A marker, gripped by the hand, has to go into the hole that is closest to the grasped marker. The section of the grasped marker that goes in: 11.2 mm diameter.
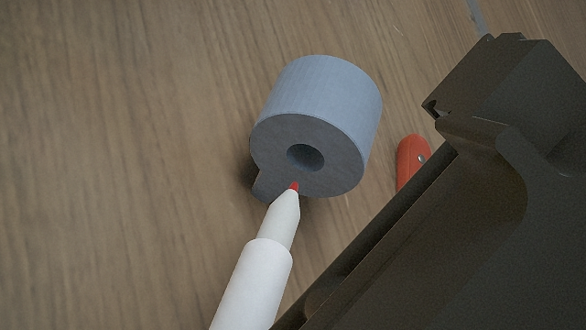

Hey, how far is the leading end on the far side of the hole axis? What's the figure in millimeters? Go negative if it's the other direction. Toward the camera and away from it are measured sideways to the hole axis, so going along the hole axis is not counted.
0.3
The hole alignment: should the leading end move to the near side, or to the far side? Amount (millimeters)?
near side, 0.3 mm
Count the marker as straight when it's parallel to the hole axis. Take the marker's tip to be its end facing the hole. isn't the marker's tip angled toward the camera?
no
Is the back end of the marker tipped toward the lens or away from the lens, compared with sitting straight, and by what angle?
Toward the lens, 12°
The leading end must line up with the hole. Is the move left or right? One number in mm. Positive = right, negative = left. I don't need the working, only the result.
0.0
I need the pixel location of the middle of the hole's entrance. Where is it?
[305, 158]
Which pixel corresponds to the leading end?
[295, 182]
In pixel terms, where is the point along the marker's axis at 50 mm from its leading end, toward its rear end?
[257, 284]
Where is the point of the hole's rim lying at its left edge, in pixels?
[286, 150]
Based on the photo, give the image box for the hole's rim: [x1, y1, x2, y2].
[286, 143, 324, 172]
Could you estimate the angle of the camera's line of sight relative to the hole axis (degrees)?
49 degrees
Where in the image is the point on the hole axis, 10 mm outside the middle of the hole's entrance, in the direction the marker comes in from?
[297, 177]
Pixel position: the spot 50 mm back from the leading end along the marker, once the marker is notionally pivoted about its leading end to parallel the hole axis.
[249, 302]
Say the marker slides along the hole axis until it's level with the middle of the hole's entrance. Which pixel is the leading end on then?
[305, 158]
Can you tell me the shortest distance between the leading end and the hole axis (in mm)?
0.3 mm
